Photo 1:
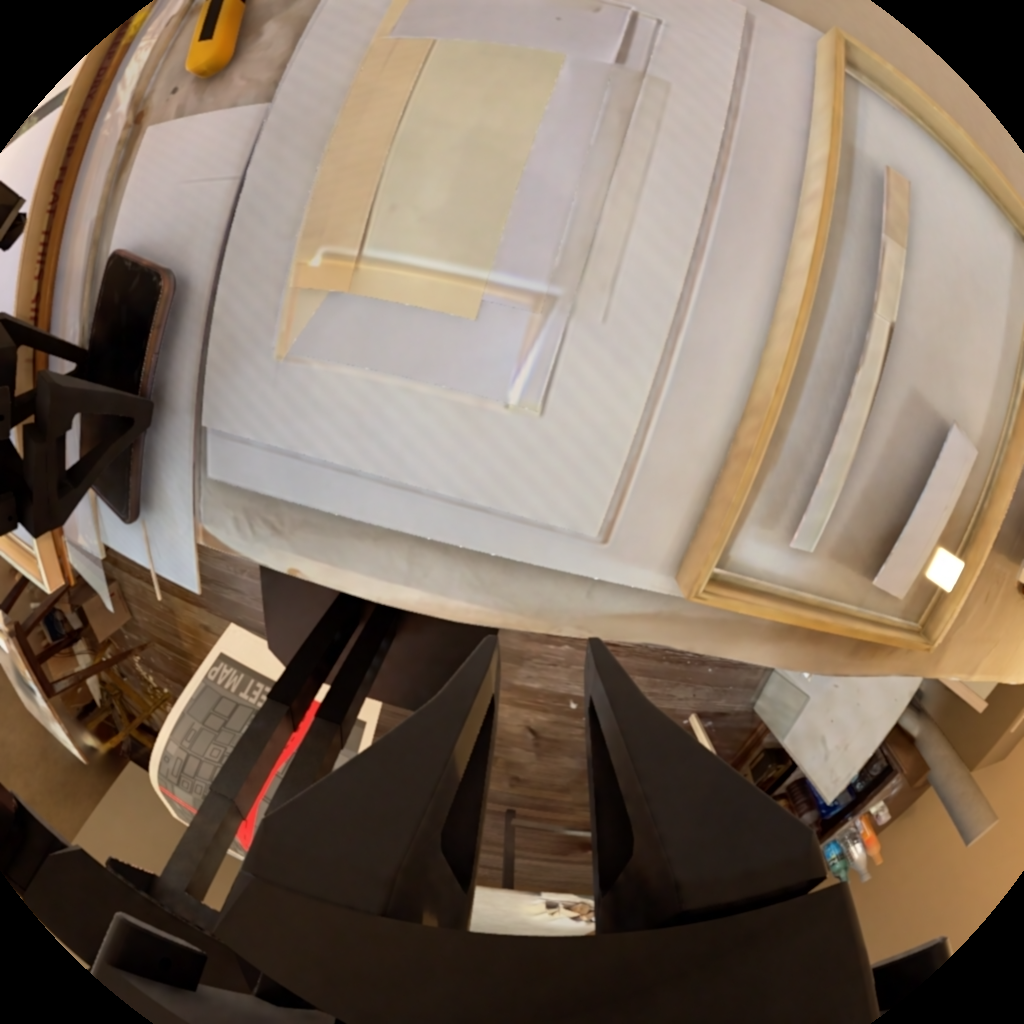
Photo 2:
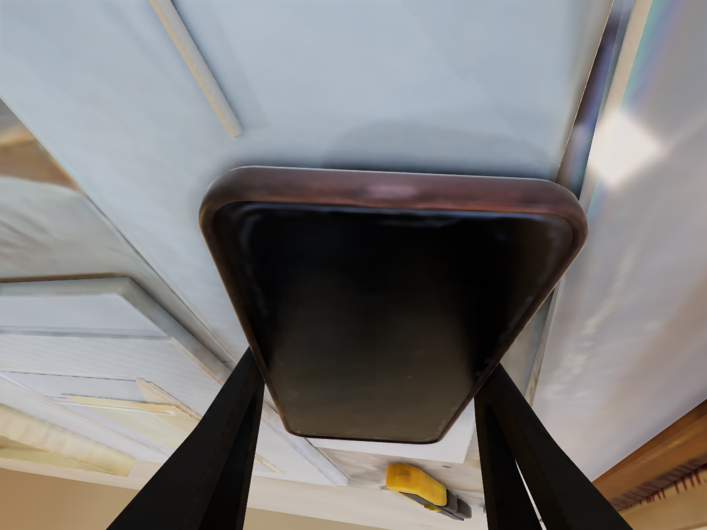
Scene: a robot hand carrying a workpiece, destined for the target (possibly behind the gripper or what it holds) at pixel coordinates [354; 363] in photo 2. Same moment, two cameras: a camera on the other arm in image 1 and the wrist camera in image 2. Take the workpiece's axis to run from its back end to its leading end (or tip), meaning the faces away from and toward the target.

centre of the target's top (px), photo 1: (138, 356)
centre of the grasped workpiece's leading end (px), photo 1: (120, 388)
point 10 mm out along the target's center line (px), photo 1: (125, 358)
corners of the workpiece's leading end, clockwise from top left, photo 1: (122, 247), (183, 273), (141, 525), (88, 471)
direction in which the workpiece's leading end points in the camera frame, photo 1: [0.15, -0.33, 0.93]
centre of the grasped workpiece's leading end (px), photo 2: (371, 353)
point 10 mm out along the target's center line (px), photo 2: (350, 388)
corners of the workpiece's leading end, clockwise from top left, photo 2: (198, 159), (593, 176), (436, 426), (290, 417)
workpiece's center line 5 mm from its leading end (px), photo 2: (371, 367)
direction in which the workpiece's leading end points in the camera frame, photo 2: [0.05, -0.76, 0.64]
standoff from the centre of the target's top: 5 mm
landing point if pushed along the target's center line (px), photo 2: (373, 340)
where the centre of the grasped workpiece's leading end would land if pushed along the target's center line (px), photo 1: (126, 387)
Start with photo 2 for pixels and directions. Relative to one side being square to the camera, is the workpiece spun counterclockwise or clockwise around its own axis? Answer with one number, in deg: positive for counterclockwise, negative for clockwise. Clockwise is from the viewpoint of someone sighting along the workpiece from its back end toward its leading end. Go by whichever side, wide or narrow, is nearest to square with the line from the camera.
-3
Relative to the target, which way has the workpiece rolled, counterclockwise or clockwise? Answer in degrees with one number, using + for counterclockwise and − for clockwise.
-11
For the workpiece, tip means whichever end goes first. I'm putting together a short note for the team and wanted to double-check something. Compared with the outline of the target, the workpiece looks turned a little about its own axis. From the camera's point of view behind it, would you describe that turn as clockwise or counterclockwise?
Clockwise
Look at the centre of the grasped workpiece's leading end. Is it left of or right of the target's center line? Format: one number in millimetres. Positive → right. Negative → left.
6
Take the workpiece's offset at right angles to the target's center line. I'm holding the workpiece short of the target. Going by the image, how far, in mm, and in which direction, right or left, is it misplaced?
6 mm, right
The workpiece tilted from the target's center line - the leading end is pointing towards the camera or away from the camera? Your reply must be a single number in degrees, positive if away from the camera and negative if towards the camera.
1
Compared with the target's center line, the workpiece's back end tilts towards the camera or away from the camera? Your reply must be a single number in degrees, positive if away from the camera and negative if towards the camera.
-1
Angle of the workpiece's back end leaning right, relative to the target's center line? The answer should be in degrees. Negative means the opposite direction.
5
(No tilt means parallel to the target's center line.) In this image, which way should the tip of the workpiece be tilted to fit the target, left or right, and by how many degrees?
Right, 5 degrees
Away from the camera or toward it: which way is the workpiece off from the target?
toward
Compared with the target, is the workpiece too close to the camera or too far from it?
Too close
